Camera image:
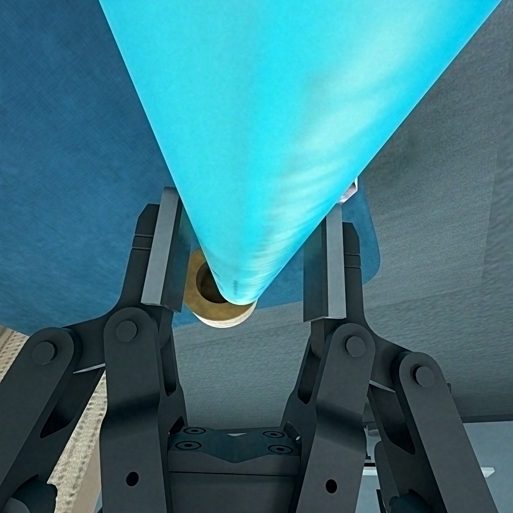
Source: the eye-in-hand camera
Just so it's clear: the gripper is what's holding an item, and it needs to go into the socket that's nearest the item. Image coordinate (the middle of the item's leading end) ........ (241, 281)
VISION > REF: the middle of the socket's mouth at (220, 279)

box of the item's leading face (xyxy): [217, 258, 264, 305]
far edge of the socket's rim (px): (217, 256)
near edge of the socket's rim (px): (223, 303)
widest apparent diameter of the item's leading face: 47 px
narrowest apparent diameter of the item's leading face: 47 px
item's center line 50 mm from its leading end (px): (243, 269)
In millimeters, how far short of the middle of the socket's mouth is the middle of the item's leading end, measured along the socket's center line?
Hard to tell from this far: about 0 to 15 mm. A closer look would help.
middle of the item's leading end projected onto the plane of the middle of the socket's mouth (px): (241, 284)
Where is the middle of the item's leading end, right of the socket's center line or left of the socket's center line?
right
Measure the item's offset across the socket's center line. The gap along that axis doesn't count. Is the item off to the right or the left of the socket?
It's off to the right.
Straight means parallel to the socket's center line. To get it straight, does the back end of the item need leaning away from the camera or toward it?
Away from the camera
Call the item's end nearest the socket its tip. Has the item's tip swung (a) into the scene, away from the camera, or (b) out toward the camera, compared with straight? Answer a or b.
a
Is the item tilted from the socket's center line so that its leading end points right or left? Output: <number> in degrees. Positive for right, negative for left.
-1
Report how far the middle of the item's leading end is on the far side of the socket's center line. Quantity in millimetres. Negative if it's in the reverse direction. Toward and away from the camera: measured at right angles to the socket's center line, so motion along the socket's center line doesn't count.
-7.7
